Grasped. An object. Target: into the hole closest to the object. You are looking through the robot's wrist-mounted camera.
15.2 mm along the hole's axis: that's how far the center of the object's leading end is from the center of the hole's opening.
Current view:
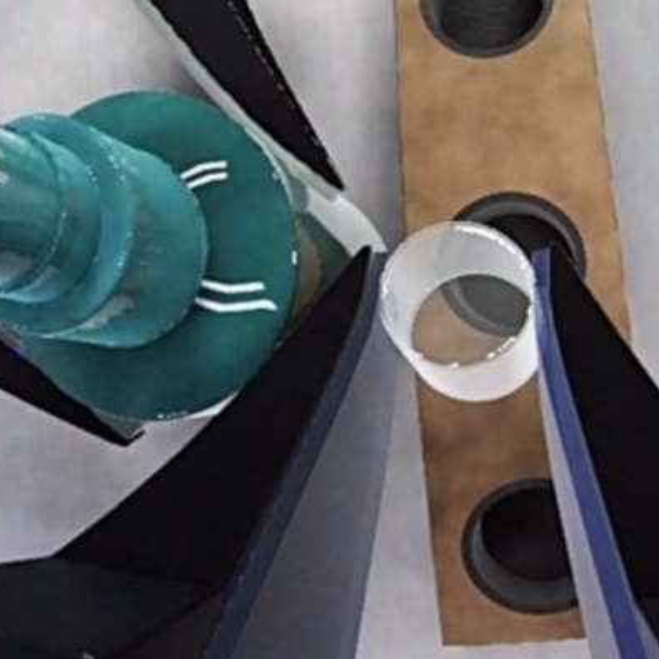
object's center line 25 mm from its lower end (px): (456, 293)
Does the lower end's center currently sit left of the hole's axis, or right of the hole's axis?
left
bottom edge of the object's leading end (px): (474, 400)
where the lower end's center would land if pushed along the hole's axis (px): (485, 333)
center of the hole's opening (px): (510, 264)
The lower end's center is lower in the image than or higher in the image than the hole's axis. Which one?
lower
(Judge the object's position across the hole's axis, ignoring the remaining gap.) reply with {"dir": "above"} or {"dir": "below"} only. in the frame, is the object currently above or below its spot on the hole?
{"dir": "below"}
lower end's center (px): (476, 334)
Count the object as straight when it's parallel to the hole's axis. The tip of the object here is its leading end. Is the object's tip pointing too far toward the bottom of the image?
Yes
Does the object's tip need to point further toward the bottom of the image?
No
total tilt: 12°
